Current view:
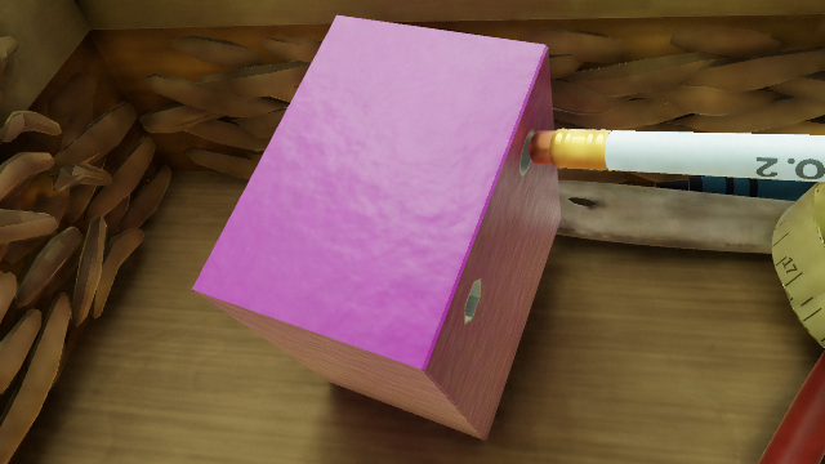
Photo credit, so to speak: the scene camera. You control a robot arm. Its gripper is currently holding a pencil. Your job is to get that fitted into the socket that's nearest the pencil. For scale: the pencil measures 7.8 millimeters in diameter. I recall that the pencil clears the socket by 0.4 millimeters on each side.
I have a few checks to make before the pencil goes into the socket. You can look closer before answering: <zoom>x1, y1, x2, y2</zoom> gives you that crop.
<zoom>450, 60, 660, 270</zoom>
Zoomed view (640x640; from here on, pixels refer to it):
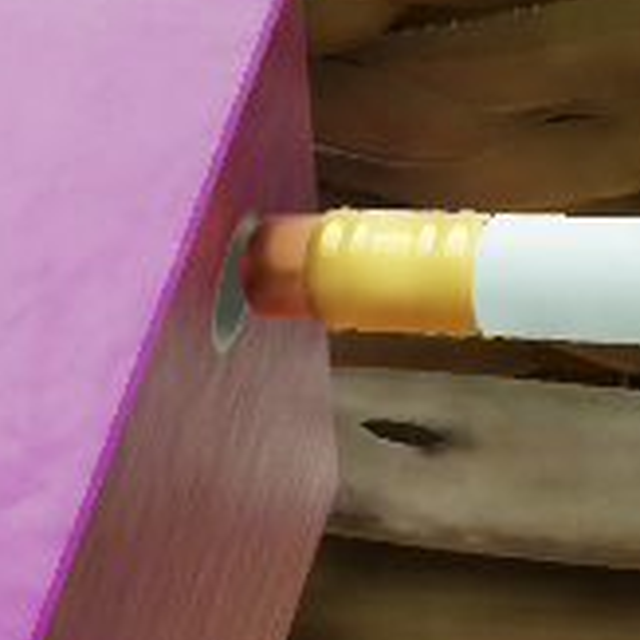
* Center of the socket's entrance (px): (236, 283)
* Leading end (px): (256, 266)
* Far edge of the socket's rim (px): (249, 285)
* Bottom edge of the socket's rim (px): (222, 345)
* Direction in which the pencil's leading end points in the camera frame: [-0.81, -0.11, 0.57]
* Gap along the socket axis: 1.7 mm
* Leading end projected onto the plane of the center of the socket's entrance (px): (231, 261)
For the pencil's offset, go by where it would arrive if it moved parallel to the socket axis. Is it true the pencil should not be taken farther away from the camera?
No
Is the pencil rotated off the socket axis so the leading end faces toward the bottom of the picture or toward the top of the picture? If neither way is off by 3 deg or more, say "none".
Down
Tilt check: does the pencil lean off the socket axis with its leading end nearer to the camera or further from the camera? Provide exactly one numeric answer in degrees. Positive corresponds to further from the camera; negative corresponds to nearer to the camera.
+12.9
